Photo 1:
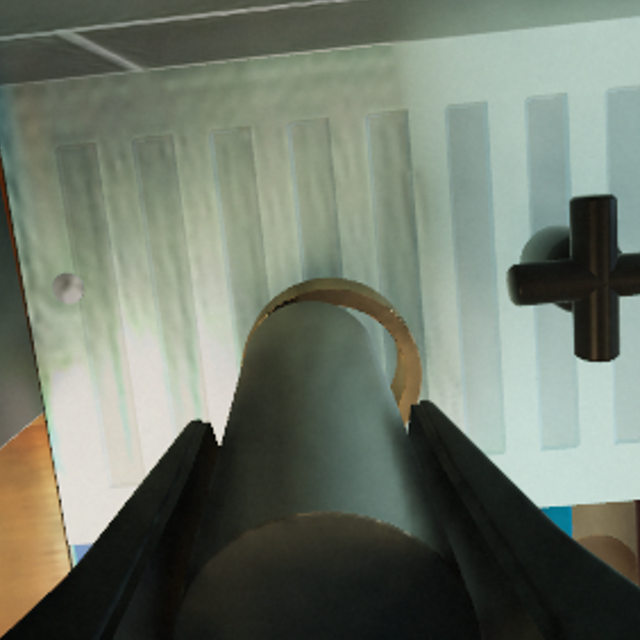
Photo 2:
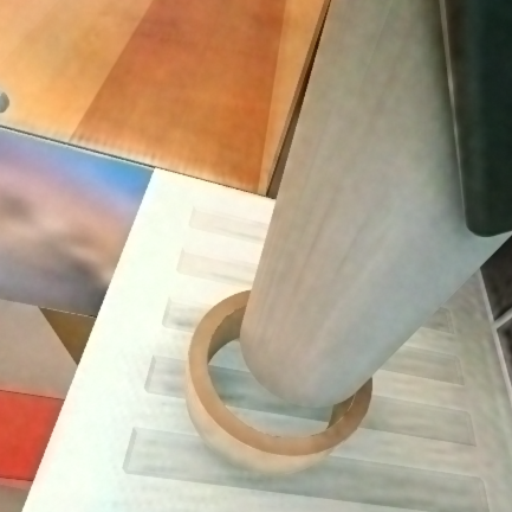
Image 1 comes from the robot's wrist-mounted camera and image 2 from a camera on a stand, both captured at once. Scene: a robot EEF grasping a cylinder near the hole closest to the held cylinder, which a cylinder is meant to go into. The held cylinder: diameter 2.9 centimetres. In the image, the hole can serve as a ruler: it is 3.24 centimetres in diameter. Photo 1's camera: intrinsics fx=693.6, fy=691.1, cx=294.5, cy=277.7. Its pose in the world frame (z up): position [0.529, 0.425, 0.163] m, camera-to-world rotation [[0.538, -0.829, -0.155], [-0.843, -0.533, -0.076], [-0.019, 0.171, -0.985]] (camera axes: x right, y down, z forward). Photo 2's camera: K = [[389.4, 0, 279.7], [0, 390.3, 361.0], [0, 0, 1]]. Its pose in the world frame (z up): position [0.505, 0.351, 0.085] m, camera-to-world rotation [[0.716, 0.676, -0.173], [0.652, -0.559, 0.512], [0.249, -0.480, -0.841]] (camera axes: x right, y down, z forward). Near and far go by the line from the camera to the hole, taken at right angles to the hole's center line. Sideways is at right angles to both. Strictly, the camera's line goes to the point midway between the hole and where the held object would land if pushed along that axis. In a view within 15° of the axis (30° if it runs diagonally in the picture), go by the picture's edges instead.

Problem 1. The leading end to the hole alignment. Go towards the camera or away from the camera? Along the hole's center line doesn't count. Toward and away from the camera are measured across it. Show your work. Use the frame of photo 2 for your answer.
Photo 2: leading end at (306, 345), hole at (285, 362)
Photo 1: leading end at (310, 365), hole at (331, 377)
Let g be the gap along the axis, d the offset away from photo 2's camera, and s the offset to the right in photo 2
s ≈ 2.0 mm
In photo 2 it looks 5.5 mm out along the axis: 0.54 g + 0.84 d - 0.02 s = 5.5
In photo 1 it looks -4.2 mm across the axis (right is positive): -0.92 d + 0.38 s = -4.2
Solving: g = 1.9 mm, d = 5.4 mm
Answer: Towards
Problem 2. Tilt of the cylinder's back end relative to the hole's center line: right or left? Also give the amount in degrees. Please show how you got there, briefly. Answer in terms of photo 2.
Leading end at (306, 345)
30 mm back along its center line: (364, 243)
If it were straight, that would be at (366, 242)
The difference has a component of 1.3 px left
At about 6.63 px/mm, that's 1.3 / 6.63 = 0.2 mm
Its back end leans asin(0.2 / 30) = 0° that way
Answer: 0 deg
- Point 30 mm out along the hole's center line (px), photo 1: (336, 430)
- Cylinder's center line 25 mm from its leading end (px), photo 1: (312, 406)
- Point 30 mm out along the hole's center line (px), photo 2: (338, 265)
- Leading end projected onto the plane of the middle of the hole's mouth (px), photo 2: (303, 349)
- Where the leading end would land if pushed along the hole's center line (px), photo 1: (310, 362)
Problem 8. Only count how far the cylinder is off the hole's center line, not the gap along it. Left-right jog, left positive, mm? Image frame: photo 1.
-4.3 mm
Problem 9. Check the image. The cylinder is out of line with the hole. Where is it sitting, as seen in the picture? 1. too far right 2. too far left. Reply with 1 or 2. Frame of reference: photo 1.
2
